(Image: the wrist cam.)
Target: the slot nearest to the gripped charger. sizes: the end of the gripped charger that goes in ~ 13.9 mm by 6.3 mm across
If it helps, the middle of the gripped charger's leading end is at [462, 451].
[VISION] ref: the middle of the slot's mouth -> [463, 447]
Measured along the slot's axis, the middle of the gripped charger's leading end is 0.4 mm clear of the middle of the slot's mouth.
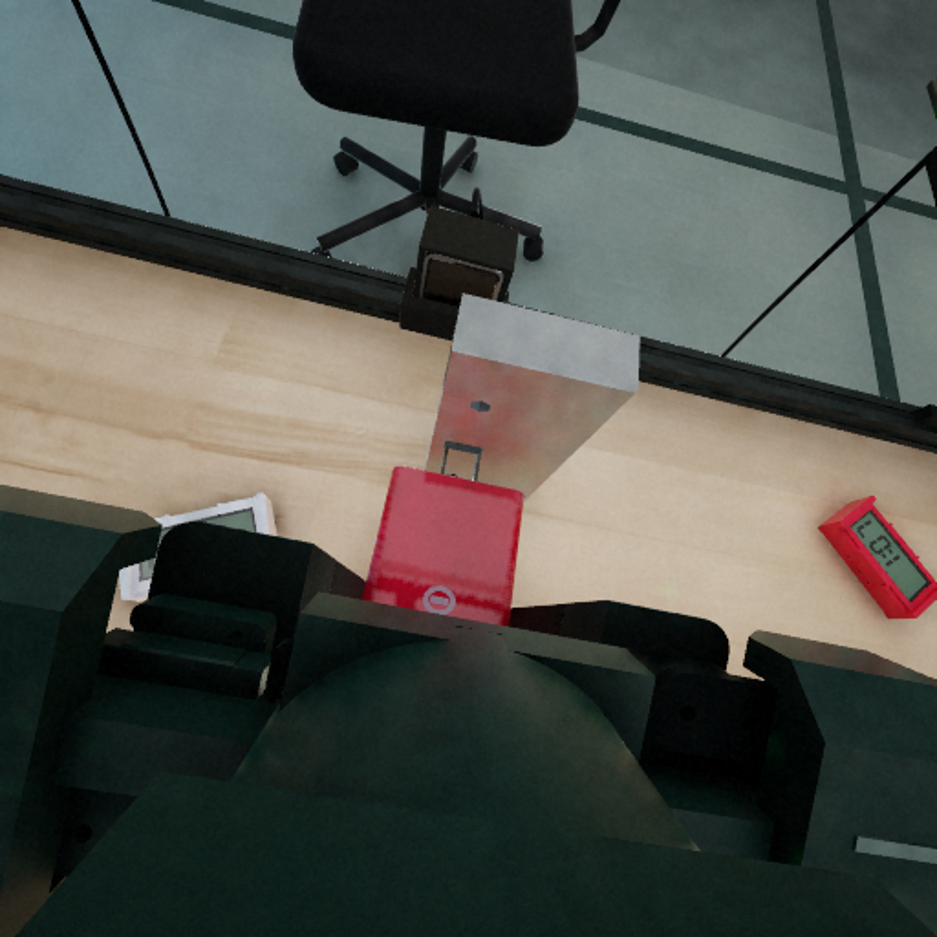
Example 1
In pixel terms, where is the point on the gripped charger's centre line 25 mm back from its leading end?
[451, 512]

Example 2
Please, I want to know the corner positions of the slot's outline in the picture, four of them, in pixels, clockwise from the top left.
[445, 440], [484, 448], [480, 455], [443, 447]

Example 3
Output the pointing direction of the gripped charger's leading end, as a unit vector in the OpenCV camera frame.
[0.16, -0.91, 0.39]

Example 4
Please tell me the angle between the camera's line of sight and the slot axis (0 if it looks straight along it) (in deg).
67

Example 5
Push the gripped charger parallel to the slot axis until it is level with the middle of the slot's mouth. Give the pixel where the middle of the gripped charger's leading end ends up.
[462, 450]

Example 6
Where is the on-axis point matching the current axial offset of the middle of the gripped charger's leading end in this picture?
[463, 448]

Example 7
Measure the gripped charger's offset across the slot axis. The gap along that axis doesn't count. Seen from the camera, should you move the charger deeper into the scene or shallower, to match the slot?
Shallower

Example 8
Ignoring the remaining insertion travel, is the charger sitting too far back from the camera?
Yes.

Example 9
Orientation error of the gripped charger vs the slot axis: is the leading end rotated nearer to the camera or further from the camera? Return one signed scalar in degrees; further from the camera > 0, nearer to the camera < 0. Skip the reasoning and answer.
2

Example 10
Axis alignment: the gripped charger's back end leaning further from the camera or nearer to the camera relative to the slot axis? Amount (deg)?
2° nearer

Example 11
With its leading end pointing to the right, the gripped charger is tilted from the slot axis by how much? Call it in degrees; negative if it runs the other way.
0
